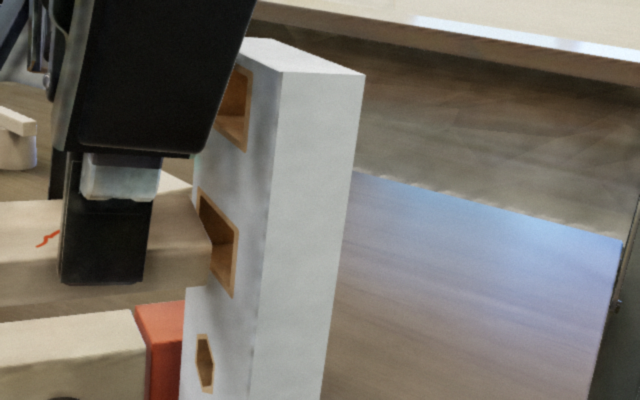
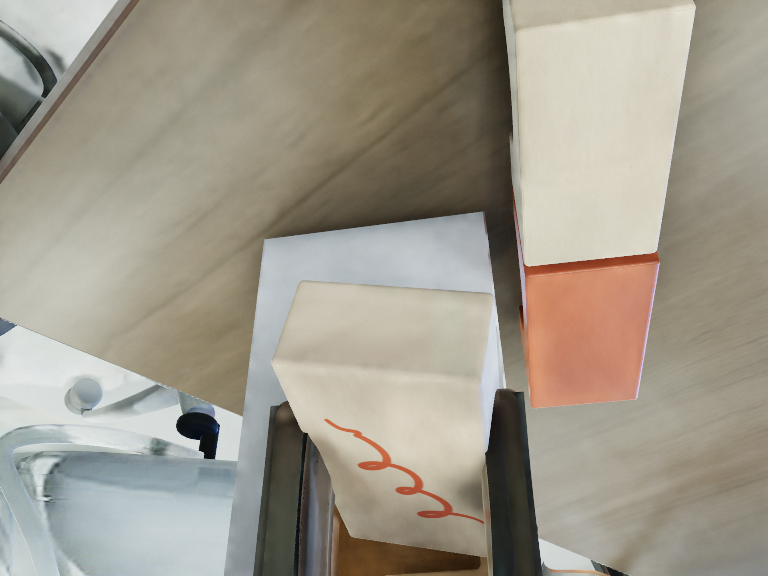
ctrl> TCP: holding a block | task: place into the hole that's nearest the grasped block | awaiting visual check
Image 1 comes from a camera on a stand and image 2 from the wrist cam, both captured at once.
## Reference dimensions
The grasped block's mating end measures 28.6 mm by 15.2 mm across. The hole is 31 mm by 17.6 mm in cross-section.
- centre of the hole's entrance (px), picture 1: [214, 239]
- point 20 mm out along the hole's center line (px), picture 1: [147, 244]
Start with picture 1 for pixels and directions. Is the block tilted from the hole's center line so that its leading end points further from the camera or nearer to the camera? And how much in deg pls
nearer, 2°
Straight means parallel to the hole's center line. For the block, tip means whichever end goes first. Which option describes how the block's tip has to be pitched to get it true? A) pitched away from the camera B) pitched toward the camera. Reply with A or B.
A
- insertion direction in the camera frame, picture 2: [0.18, 0.62, 0.77]
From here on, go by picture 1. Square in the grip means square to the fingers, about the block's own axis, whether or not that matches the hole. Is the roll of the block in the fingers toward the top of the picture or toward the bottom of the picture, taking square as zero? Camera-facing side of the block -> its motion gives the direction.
down
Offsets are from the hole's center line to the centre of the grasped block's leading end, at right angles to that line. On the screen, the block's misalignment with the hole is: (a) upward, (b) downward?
(a) upward
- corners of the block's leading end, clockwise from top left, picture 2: [366, 466], [506, 484], [497, 560], [348, 538]
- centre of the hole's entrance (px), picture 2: [398, 529]
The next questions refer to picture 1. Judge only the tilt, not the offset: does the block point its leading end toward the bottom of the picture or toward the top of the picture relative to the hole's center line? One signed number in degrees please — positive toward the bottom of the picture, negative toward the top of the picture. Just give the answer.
0
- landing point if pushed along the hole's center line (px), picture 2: [430, 516]
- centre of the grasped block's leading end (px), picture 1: [197, 238]
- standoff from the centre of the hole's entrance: 2.9 mm
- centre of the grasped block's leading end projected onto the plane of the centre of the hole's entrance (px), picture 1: [207, 237]
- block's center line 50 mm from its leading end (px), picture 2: [392, 367]
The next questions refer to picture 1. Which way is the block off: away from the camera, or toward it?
away
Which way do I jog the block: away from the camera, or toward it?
toward
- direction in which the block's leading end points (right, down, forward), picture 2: [0.15, 0.63, 0.76]
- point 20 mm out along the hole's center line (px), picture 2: [380, 486]
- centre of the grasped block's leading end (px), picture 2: [428, 511]
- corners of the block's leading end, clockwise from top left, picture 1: [188, 192], [213, 245], [207, 286], [184, 232]
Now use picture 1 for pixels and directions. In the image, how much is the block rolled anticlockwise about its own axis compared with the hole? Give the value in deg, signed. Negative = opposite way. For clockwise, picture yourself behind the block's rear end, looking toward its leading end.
-12
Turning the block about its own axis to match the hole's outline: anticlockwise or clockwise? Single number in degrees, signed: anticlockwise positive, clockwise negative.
+12
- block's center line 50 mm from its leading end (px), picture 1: [20, 251]
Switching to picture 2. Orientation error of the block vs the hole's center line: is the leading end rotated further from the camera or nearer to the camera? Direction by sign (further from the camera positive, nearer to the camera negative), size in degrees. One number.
0
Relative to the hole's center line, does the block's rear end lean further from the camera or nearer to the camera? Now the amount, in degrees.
0°
